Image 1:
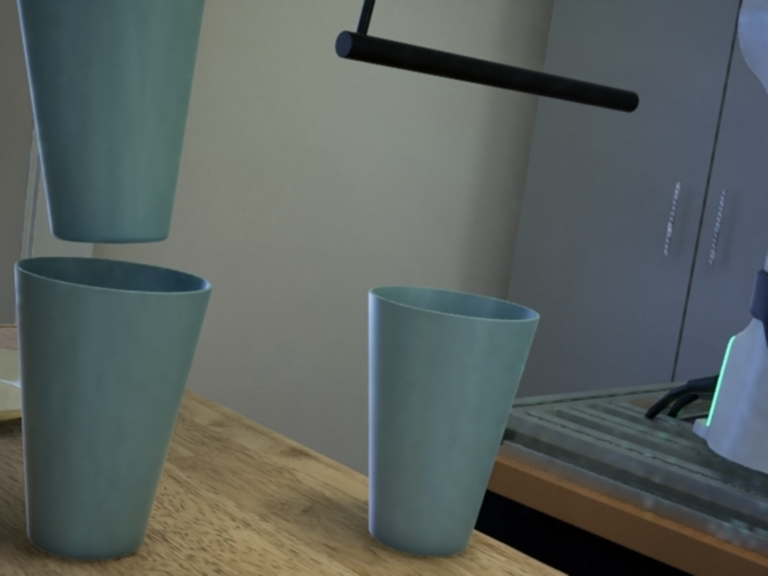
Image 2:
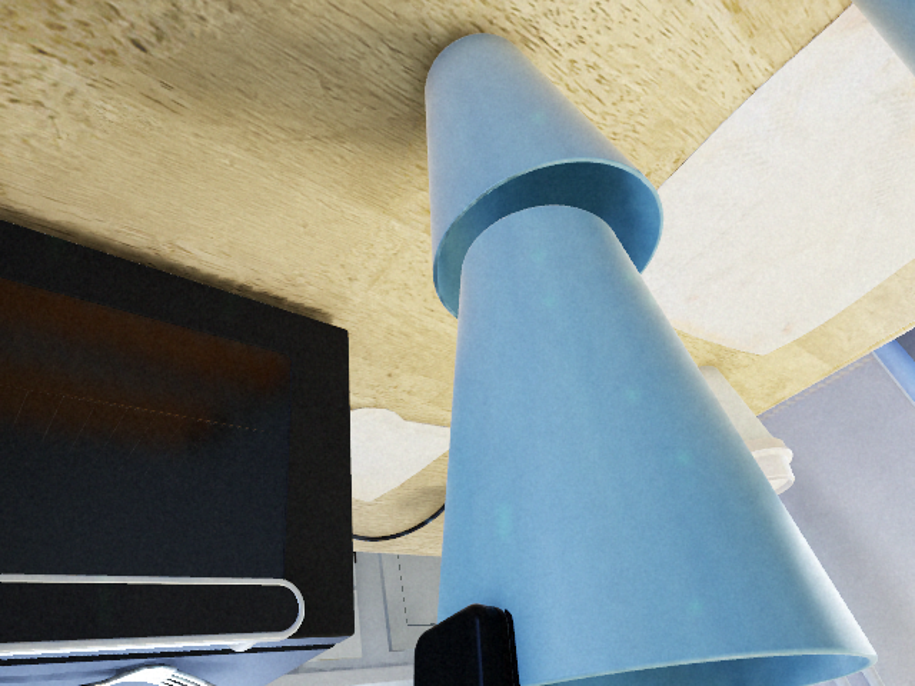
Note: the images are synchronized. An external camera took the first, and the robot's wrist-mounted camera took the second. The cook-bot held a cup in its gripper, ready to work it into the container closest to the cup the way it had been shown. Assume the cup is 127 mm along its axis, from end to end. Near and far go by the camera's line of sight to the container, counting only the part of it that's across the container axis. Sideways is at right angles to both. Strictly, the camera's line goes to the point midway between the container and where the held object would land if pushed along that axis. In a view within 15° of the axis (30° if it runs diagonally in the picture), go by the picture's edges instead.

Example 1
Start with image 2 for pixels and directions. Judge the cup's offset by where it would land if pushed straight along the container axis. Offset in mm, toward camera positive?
15.7 mm
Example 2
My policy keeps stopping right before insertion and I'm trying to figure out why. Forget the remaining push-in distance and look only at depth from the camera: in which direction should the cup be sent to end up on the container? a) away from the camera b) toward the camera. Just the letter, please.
a
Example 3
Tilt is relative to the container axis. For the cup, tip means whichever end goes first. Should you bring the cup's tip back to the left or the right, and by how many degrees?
The left, 5.9°
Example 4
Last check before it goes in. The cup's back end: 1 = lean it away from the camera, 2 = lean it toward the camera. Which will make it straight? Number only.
1
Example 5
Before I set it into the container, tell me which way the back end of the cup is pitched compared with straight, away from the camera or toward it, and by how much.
Toward the camera by 2.4°
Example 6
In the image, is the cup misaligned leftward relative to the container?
Yes
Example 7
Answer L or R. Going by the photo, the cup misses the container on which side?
L
